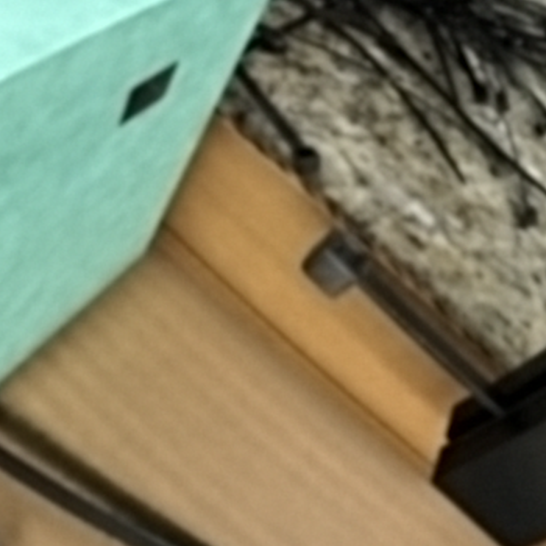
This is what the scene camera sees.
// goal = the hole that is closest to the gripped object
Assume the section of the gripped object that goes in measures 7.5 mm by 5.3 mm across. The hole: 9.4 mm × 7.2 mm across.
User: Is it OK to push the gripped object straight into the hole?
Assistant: Not yet. Swing the gripped object's tail end 3 deg up in the image and 2 deg toward the camera, pivoting on its leading end. Turn it 16 deg counterclockwise, as seen from its tail end. Move the gripped object 1 mm up in the image and 3 mm toward the camera. Then guide it straight in.
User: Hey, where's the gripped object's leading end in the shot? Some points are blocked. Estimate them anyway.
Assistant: [316, 243]
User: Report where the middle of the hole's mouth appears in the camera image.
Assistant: [148, 93]
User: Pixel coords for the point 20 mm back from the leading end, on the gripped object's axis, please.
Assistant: [423, 342]
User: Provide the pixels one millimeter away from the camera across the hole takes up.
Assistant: 2.5
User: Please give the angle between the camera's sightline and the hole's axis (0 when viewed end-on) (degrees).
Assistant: 70
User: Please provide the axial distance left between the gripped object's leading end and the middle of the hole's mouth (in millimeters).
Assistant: 30
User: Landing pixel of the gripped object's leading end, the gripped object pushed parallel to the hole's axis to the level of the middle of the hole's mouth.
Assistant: [150, 104]
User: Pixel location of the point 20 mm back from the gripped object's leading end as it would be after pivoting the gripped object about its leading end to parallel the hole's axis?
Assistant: [430, 337]
